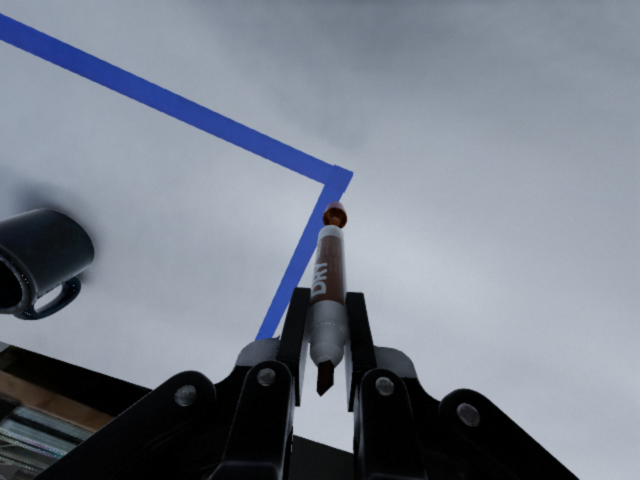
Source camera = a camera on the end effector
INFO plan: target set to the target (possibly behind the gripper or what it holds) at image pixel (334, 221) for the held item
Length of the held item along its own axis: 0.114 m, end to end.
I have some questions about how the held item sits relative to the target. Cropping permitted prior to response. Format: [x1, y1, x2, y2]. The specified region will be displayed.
[290, 190, 390, 290]
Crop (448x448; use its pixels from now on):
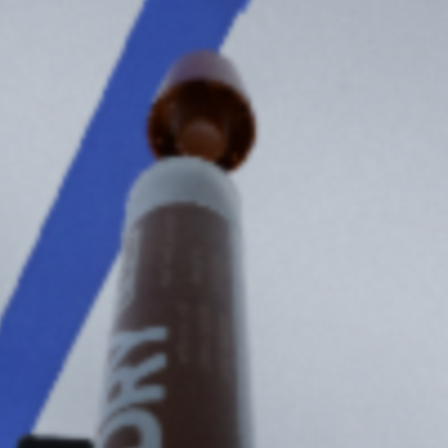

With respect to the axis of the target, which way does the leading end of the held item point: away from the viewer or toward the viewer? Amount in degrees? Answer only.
away, 1 degree

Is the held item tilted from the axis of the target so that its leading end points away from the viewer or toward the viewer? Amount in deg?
away, 1 degree

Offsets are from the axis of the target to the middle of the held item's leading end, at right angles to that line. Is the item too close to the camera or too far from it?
Too far

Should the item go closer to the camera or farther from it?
Closer

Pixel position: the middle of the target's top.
(200, 142)

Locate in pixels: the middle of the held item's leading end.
(184, 208)

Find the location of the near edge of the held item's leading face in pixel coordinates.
(187, 155)

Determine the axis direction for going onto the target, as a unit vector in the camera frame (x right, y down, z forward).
[0.07, -0.44, 0.90]

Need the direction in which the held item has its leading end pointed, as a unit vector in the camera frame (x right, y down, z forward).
[0.05, -0.42, 0.90]

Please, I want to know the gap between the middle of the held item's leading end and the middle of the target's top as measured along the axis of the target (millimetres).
19.3 mm

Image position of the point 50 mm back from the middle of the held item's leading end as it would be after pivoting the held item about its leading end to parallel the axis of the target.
(171, 390)

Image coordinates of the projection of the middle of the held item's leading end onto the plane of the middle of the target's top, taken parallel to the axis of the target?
(188, 159)

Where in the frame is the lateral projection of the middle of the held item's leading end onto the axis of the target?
(198, 189)
